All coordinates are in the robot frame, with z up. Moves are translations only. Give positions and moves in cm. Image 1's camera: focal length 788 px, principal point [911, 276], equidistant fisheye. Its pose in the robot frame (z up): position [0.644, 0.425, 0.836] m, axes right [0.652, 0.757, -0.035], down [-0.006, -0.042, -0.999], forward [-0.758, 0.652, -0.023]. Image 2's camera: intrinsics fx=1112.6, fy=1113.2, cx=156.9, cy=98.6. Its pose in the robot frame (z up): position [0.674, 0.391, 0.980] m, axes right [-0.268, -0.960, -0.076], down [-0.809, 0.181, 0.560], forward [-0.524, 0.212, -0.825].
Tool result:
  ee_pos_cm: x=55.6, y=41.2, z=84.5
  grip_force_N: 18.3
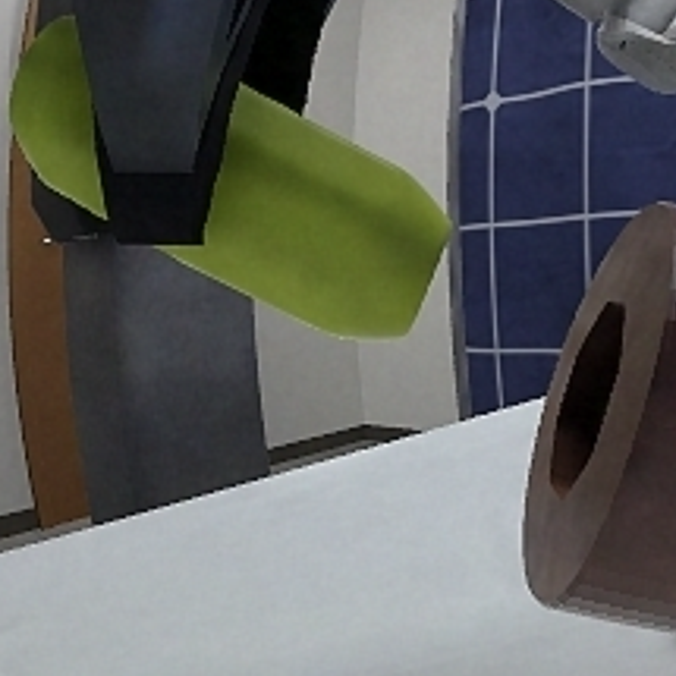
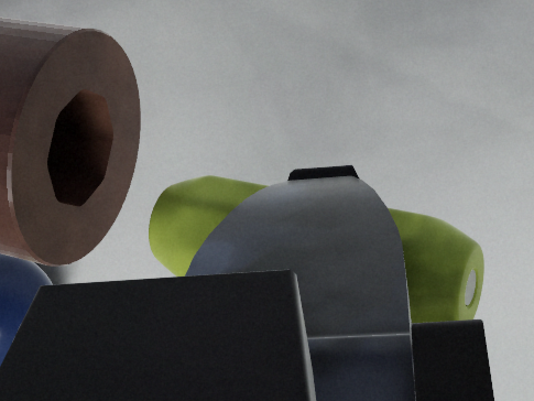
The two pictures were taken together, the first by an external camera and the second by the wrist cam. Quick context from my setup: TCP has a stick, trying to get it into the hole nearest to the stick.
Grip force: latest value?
18.3 N

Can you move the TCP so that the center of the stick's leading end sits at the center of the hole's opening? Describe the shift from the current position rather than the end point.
x=1.0, y=1.4, z=-1.2
